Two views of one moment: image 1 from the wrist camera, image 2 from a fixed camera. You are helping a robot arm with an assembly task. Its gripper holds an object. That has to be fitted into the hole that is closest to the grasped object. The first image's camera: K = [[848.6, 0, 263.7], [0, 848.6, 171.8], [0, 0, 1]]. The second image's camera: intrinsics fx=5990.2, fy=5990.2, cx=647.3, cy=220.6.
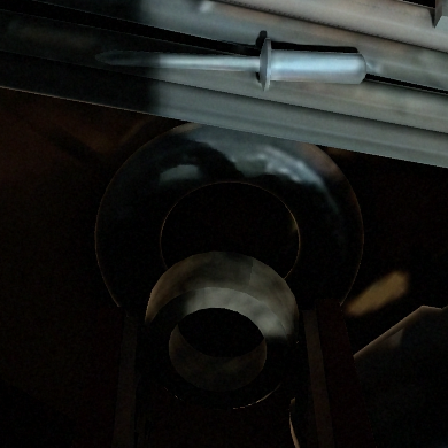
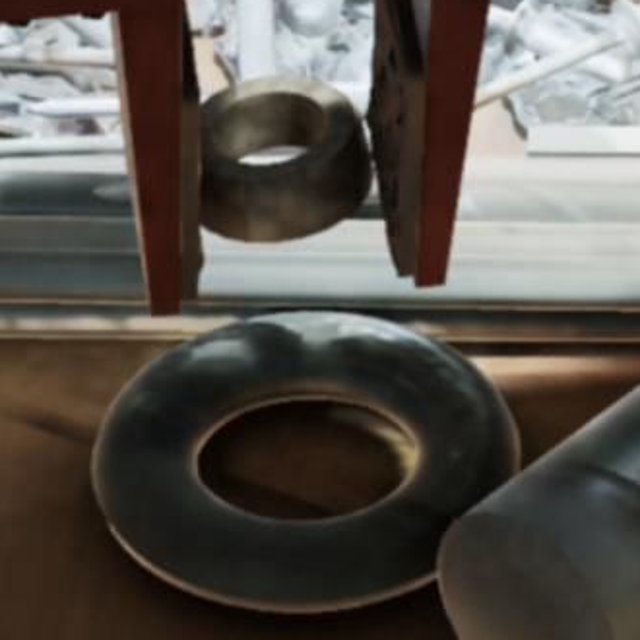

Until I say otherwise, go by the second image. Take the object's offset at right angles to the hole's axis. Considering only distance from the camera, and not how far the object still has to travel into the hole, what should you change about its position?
Move it closer to the camera
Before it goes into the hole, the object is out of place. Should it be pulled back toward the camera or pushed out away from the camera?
Pulled back
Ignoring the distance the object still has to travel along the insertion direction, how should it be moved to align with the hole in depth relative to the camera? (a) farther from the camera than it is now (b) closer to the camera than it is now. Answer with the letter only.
b
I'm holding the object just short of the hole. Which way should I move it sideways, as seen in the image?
Right.
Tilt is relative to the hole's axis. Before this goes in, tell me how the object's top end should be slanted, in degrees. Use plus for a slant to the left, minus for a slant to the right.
-4.8°
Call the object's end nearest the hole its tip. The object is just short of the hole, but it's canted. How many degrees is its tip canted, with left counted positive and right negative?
-4.8°
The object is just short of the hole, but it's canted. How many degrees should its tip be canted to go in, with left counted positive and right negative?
+4.8°
